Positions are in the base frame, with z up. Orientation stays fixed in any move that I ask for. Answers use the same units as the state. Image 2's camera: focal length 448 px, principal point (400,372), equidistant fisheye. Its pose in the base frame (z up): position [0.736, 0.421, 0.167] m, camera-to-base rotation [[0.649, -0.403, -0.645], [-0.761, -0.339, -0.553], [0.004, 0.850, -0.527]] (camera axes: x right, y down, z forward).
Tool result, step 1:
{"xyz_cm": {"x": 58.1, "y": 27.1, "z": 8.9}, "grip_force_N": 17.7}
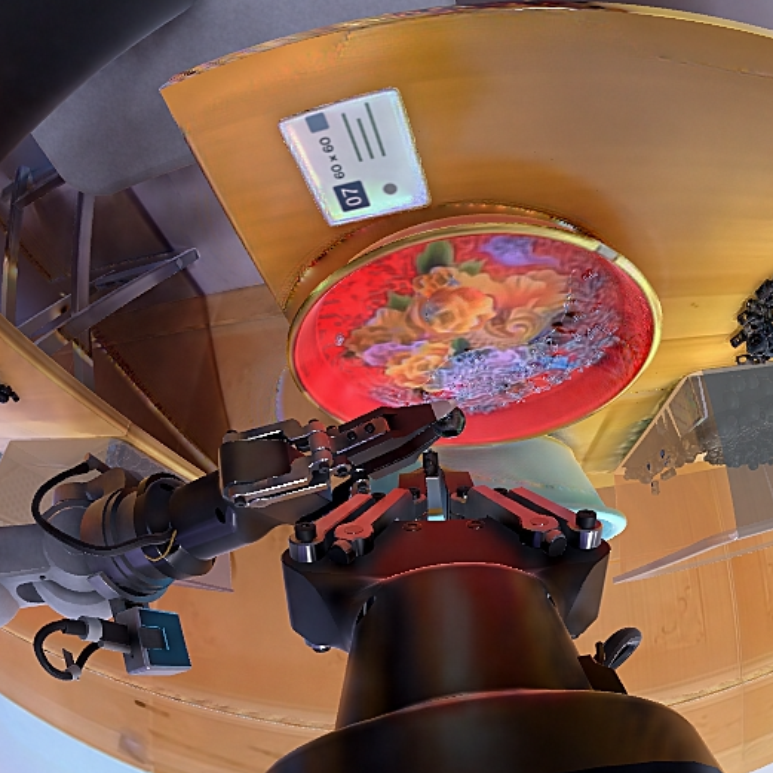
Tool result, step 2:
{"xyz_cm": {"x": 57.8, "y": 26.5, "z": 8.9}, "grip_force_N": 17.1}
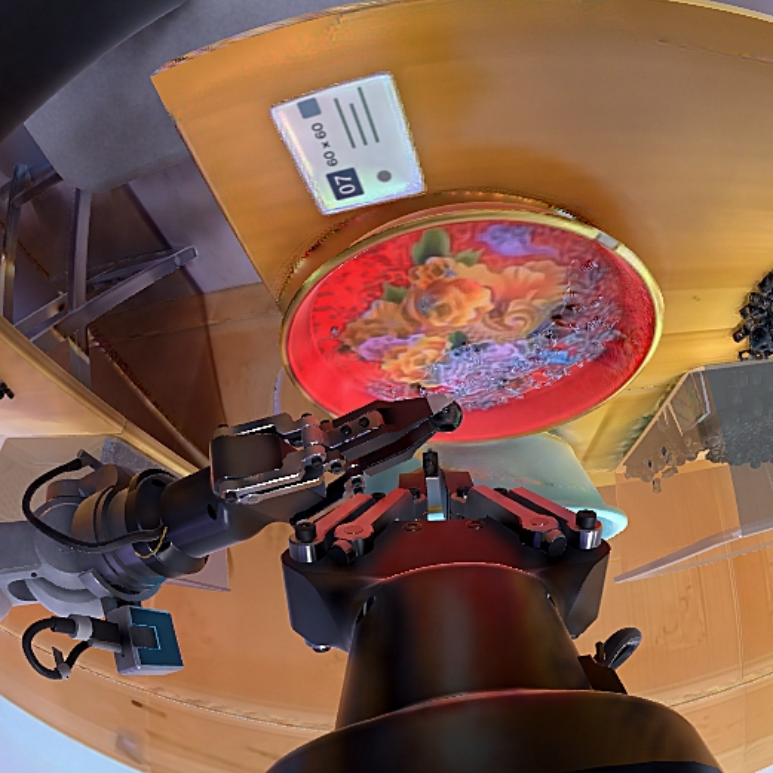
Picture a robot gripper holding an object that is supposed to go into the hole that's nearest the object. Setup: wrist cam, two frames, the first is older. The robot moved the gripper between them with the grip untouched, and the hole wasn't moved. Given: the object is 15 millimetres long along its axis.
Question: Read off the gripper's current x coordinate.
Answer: 57.8

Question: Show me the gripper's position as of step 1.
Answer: {"x": 58.1, "y": 27.1, "z": 8.9}
